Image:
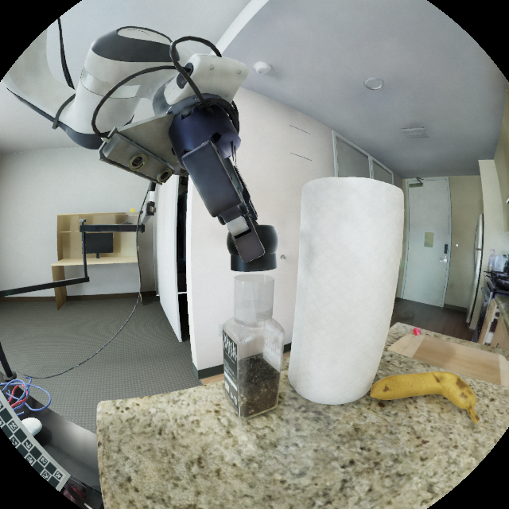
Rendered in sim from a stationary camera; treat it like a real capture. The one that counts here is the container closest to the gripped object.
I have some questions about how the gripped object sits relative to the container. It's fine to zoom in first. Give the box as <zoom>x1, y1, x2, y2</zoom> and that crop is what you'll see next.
<zoom>200, 210, 300, 310</zoom>
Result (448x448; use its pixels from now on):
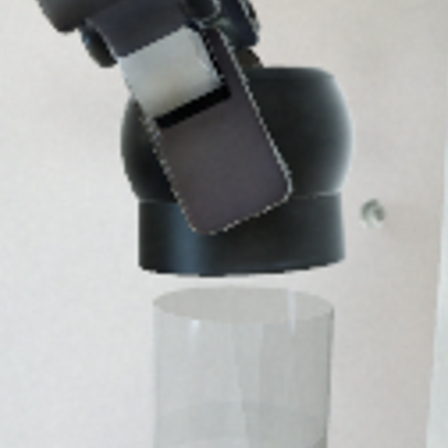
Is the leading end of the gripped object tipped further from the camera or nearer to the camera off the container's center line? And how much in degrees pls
Nearer, 1.8 degrees
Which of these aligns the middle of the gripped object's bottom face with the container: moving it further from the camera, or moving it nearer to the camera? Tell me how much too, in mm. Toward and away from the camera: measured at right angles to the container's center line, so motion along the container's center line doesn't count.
Can't tell exactly from this view: probably between 13.0 mm nearer and 4.0 mm further. I'd look again from closer, or from another side.
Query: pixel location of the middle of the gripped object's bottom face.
(242, 261)
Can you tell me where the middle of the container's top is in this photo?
(243, 302)
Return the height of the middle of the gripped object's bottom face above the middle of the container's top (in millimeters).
9.8 mm
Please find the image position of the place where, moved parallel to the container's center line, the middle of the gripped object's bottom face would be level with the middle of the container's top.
(241, 303)
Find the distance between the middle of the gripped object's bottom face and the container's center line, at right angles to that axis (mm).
0.6 mm
